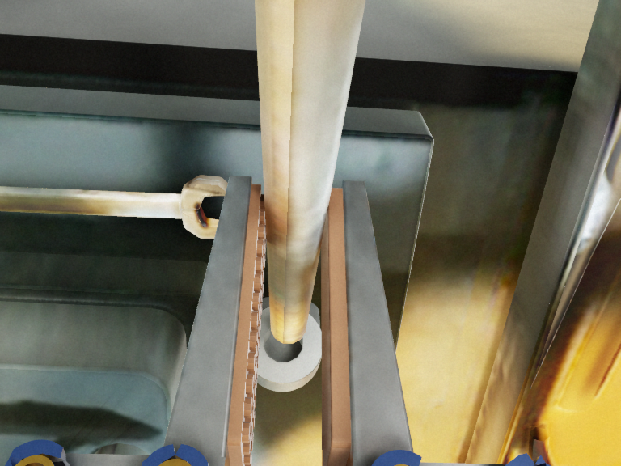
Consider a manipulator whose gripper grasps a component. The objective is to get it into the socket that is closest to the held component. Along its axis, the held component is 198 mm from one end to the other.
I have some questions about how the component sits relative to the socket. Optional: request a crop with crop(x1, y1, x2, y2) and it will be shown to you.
crop(210, 280, 350, 420)
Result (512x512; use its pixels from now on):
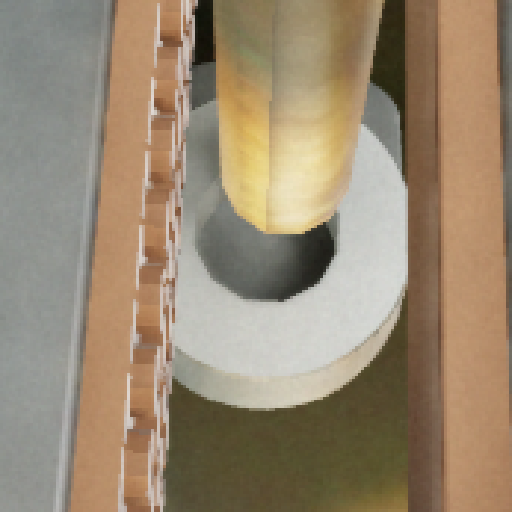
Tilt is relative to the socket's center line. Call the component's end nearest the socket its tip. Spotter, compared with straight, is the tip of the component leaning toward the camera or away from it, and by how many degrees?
Away from the camera, 4°
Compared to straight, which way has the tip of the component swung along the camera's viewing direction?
Away from the camera
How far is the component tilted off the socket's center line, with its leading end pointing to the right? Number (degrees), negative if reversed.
0
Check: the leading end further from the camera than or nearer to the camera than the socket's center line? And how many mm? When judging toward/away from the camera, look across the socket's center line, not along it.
5 mm further
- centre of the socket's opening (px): (267, 229)
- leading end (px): (286, 170)
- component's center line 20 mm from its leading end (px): (289, 118)
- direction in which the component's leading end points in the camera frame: [-0.05, 0.38, 0.93]
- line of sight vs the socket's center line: 16°
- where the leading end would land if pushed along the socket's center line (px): (285, 184)
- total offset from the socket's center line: 5 mm
